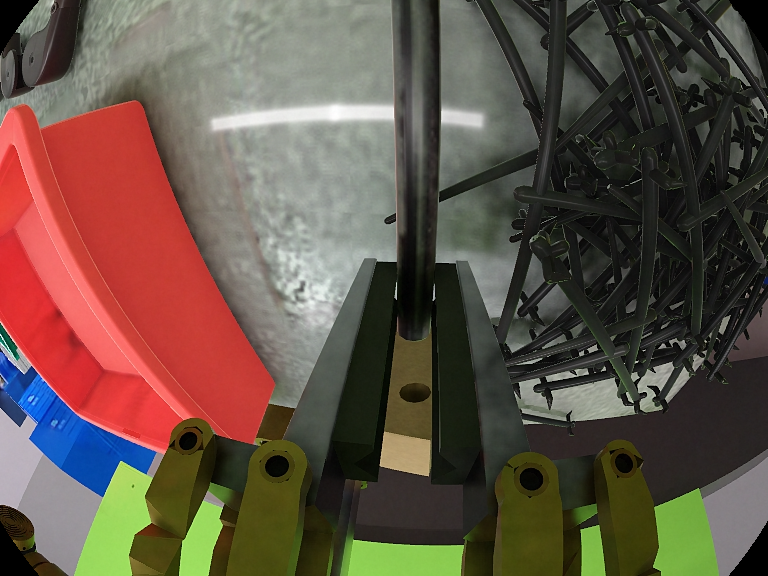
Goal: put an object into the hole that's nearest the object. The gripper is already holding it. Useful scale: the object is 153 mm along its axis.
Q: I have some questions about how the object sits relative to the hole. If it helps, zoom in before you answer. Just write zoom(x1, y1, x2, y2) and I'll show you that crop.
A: zoom(310, 190, 540, 420)
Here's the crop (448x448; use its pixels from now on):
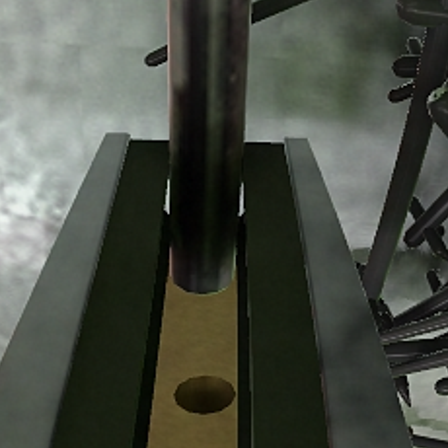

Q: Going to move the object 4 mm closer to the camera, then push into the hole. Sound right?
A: No. Tilt the object's tail end 4 degrees left, pivoting on its leading end. Then make that move, and slide it straight in.

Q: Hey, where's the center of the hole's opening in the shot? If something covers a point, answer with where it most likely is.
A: (204, 394)

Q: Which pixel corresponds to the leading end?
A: (201, 281)

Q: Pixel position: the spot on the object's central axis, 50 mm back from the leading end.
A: (209, 43)

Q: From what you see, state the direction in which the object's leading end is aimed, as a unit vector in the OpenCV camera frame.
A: [0.03, 0.81, 0.58]

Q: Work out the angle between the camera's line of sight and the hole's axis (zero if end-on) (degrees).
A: 35 degrees

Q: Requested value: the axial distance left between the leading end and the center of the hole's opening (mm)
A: 34 mm

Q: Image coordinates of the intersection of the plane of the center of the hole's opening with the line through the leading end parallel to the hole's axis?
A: (206, 382)
